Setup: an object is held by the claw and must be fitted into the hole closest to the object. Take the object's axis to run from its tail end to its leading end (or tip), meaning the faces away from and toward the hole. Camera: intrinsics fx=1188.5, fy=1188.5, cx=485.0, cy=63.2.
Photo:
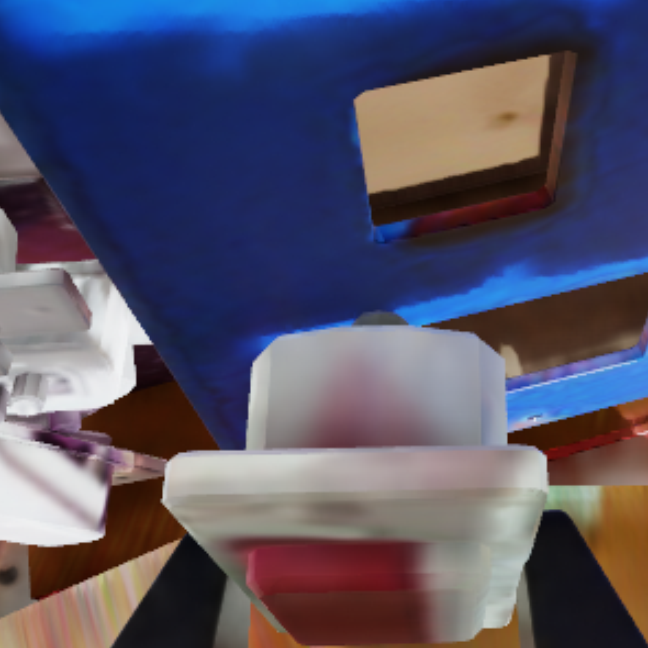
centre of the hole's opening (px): [465, 156]
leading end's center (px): [384, 347]
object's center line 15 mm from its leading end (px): [382, 528]
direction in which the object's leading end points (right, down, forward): [-0.03, -0.84, 0.54]
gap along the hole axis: 17.6 mm
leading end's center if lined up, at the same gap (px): [512, 325]
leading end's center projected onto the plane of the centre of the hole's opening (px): [345, 170]
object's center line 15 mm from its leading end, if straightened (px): [422, 522]
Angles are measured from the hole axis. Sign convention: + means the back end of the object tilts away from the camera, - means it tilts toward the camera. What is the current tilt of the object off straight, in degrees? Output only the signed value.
-2
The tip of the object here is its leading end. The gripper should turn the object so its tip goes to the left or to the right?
So the tip goes to the left.
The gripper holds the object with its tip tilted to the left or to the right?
The tip is tilted to the right.
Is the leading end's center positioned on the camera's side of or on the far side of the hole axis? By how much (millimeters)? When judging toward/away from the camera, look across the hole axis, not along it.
3.4 mm to the camera's side
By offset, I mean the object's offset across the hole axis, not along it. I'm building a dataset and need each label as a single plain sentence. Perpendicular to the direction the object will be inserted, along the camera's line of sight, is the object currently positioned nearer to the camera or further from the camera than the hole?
It is positioned nearer to the camera.
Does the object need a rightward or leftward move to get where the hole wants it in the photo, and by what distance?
Rightward, 11.5 mm
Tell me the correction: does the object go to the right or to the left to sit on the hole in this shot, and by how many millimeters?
To the right, 11.5 millimeters
